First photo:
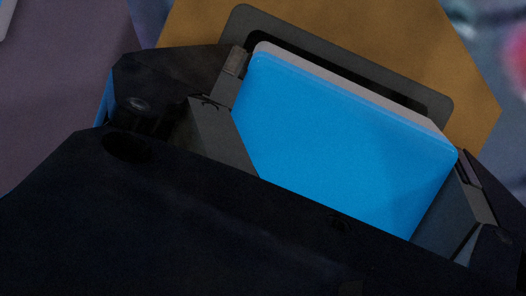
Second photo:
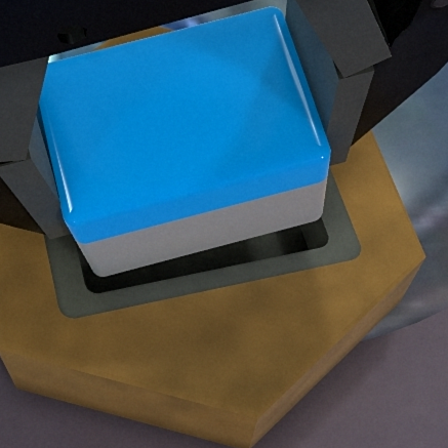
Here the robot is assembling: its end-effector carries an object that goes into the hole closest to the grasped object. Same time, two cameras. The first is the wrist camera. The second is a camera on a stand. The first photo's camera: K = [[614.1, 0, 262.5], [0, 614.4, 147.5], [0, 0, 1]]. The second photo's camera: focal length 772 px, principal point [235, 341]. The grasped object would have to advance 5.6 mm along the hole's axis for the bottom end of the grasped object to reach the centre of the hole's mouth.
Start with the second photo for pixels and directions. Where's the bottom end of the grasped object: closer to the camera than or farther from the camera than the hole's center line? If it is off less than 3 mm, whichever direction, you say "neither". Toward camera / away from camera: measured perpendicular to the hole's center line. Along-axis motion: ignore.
neither

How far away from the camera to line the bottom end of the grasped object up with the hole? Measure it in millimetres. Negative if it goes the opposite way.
0

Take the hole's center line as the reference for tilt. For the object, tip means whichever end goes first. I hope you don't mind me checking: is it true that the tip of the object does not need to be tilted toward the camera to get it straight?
No

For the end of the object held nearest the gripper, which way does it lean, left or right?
left

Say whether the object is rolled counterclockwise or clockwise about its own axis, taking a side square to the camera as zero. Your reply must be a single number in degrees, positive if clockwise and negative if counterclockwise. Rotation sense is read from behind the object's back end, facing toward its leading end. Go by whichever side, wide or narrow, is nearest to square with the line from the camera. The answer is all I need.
-4

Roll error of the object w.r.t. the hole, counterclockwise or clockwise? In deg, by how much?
Clockwise, 1°
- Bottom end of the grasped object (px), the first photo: [317, 140]
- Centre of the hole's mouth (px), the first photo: [312, 135]
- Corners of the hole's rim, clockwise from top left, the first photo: [251, 26], [431, 107], [366, 232], [191, 164]
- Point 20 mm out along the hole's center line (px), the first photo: [329, 157]
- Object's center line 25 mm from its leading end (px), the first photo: [322, 172]
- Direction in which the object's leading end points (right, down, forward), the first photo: [0.04, -0.30, 0.95]
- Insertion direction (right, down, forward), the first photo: [-0.13, -0.28, 0.95]
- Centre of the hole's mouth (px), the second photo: [190, 194]
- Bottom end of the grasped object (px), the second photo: [190, 178]
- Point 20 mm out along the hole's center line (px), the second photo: [192, 137]
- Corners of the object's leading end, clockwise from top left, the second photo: [63, 139], [279, 83], [325, 220], [95, 281]
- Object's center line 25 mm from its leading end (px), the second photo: [177, 113]
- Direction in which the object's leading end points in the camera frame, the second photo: [0.04, 0.30, 0.95]
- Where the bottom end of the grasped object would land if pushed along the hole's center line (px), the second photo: [190, 193]
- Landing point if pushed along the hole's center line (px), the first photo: [313, 134]

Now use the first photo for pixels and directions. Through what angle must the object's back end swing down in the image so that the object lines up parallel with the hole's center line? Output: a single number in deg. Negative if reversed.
-1
